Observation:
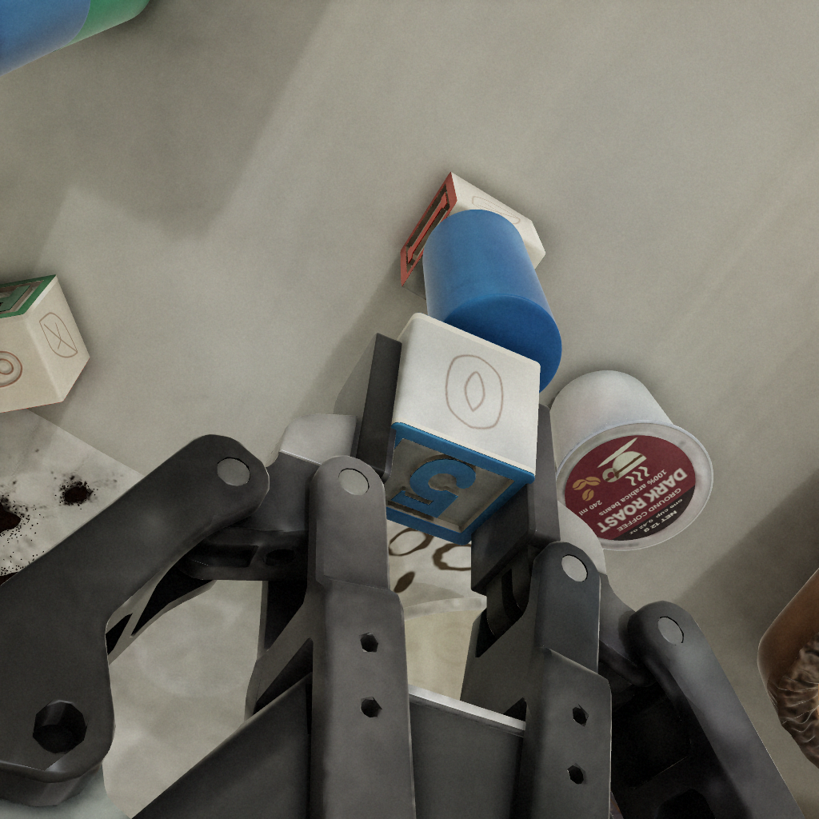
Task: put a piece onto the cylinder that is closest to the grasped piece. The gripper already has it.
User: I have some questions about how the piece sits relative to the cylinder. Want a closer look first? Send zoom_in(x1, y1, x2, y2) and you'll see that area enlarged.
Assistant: zoom_in(220, 230, 580, 590)
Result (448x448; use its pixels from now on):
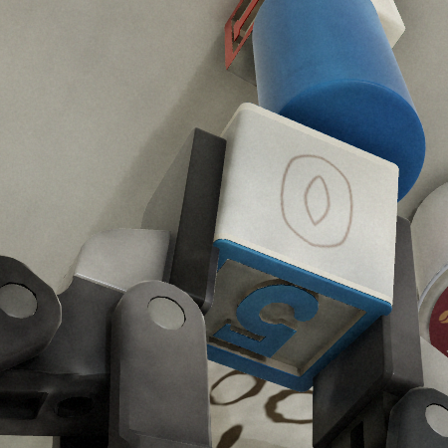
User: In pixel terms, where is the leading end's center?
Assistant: (284, 185)
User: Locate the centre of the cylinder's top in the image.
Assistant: (345, 154)
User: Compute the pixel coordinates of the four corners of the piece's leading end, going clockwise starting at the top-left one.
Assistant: (243, 98), (402, 166), (318, 260), (174, 203)
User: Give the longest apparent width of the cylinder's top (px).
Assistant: 163 px
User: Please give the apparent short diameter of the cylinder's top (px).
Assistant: 142 px
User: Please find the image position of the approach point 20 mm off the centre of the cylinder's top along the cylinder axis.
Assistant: (359, 210)
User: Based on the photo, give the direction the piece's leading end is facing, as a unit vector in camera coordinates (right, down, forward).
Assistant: [0.13, -0.75, 0.64]
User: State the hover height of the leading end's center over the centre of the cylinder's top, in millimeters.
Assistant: 8.7 mm
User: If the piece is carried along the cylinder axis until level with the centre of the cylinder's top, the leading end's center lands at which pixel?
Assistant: (281, 162)
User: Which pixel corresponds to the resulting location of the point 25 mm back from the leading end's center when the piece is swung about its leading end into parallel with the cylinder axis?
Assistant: (293, 264)
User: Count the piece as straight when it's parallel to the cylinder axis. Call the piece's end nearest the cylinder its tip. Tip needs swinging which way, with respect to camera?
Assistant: Away from the camera.
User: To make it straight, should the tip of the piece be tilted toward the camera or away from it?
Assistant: The tip should be tilted 17° away from the camera.
